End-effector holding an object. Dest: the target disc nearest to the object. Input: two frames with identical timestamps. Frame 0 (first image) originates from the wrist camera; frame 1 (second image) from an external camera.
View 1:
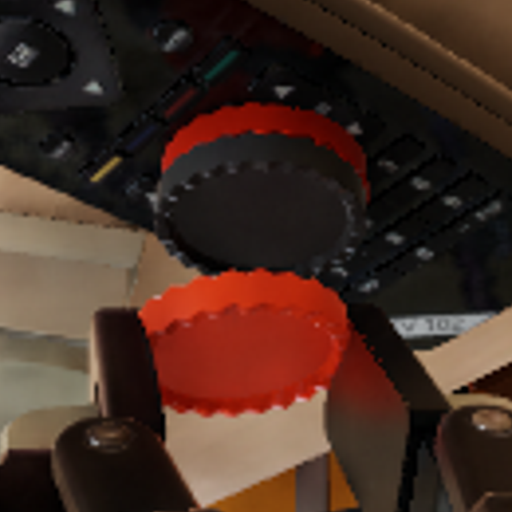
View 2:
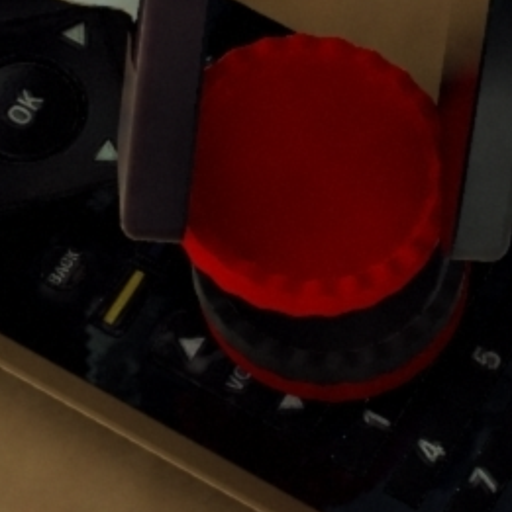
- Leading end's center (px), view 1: (236, 329)
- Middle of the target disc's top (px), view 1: (260, 230)
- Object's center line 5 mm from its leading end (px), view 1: (239, 359)
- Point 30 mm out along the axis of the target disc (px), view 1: (256, 404)
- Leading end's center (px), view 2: (304, 186)
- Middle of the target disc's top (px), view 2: (329, 239)
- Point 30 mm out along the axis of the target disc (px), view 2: (334, 131)
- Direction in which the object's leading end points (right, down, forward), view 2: [-0.10, 0.38, 0.92]
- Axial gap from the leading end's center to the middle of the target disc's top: 17.5 mm
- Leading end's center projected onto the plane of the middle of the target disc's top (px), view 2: (302, 247)
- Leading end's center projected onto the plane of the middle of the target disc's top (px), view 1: (239, 231)

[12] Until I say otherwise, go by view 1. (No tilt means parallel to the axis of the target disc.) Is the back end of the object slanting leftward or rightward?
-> It slants rightward.

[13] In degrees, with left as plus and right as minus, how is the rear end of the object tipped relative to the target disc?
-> -7°

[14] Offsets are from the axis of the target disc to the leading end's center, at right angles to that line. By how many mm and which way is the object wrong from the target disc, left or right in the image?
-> 3.2 mm left

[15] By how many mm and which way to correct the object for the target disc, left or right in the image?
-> 3.2 mm right
